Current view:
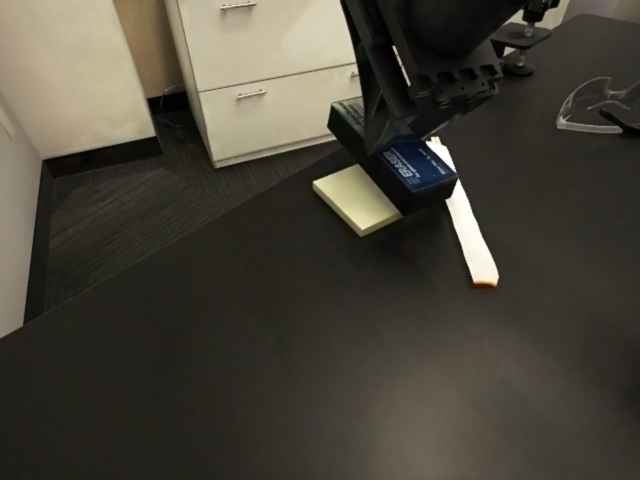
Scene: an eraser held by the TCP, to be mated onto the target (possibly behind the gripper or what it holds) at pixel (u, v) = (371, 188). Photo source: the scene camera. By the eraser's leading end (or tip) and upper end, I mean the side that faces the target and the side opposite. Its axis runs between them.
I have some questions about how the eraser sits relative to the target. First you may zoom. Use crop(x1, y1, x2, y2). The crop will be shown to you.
crop(200, 40, 490, 330)
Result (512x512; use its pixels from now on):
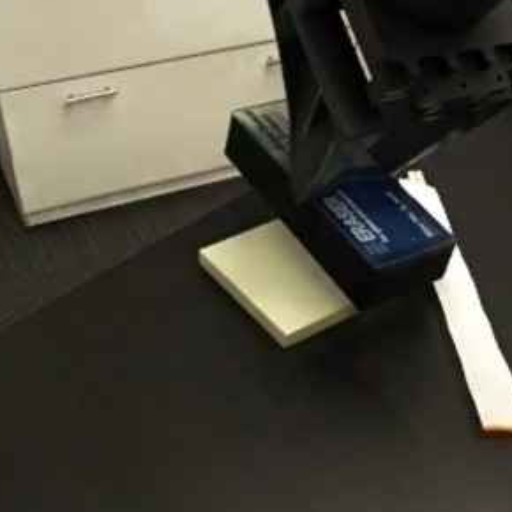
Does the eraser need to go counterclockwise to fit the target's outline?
Yes
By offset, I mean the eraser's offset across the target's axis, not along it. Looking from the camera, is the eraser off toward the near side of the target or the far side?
Far side
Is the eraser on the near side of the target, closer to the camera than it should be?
No
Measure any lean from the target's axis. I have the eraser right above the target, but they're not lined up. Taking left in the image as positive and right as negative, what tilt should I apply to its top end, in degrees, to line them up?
9.6°
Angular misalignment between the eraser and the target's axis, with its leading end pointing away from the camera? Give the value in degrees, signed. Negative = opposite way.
5.3
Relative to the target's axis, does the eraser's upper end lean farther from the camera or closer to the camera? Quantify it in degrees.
closer, 5.3°
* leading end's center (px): (327, 213)
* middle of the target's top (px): (302, 262)
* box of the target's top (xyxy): [198, 202, 412, 336]
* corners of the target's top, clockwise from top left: (198, 249), (315, 202), (412, 275), (285, 336)
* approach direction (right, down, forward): [0.04, 0.70, 0.71]
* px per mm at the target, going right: 1.9
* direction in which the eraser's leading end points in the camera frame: [-0.11, 0.61, 0.78]
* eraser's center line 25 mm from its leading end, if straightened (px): (331, 171)
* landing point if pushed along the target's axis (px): (325, 234)
